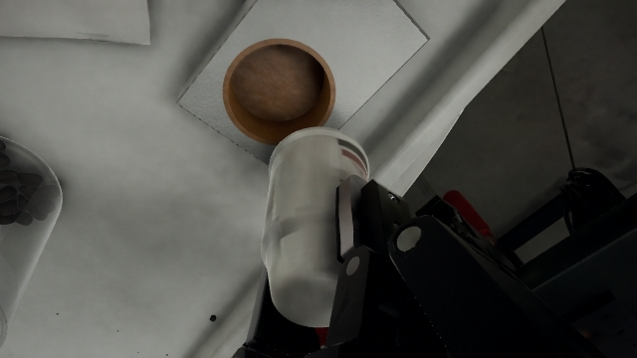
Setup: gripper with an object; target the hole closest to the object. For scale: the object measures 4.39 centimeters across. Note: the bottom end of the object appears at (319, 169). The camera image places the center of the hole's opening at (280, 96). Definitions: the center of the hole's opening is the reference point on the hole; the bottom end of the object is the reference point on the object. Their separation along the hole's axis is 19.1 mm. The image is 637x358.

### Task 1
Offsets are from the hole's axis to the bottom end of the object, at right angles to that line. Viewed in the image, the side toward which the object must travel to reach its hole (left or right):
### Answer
Left
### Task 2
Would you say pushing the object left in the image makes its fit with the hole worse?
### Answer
No
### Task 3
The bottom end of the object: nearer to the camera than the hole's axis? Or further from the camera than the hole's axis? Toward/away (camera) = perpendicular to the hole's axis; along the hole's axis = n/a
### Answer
further
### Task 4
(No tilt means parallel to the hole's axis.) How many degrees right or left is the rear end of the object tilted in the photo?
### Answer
7° left.
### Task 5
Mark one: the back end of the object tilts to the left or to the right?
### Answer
left
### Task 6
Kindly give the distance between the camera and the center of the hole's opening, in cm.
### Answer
17.9 cm
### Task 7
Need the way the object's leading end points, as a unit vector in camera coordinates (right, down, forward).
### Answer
[0.00, -0.58, 0.81]
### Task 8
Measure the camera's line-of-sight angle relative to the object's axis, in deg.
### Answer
34°
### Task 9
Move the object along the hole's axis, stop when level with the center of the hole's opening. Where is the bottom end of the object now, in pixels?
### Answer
(314, 148)
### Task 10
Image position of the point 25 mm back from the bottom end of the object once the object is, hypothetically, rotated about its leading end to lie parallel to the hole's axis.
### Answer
(326, 204)
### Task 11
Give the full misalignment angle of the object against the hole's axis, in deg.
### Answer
7°
